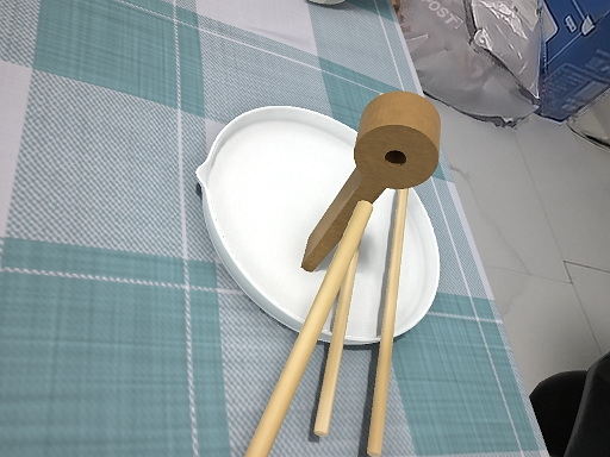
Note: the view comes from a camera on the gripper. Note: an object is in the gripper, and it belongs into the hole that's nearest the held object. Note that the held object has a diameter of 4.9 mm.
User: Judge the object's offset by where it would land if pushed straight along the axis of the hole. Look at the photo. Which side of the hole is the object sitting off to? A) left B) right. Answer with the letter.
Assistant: A
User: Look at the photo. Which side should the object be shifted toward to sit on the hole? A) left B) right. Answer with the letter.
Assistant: B
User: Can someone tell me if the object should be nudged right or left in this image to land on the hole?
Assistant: It should be nudged right.
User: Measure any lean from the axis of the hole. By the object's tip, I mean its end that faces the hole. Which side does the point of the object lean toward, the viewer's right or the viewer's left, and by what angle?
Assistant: The viewer's right, 12°
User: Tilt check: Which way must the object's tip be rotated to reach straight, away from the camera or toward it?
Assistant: The tip must be rotated 13° away from the camera.
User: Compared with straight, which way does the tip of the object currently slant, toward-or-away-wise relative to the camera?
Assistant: Toward the camera
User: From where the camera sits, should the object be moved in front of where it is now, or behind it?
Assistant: behind
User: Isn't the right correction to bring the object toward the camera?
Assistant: No
